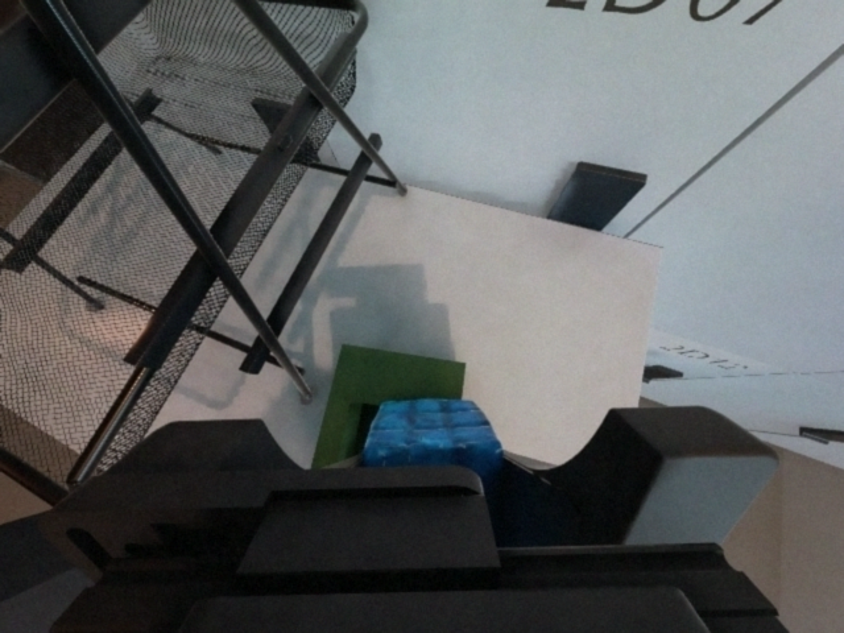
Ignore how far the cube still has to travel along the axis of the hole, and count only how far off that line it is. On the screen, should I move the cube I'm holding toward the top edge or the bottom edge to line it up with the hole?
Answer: bottom
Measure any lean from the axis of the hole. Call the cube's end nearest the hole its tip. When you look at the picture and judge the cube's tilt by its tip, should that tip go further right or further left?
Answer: The tip should go further right.
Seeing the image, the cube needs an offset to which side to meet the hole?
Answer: The left
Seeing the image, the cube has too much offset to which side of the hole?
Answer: The right
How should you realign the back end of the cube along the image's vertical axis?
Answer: Tilt it up
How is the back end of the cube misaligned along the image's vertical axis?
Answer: Tilted down
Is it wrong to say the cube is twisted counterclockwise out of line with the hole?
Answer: No
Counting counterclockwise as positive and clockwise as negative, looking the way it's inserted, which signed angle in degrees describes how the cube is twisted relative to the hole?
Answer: 10°
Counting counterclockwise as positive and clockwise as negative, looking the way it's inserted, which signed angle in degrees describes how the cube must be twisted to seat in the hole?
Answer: -10°
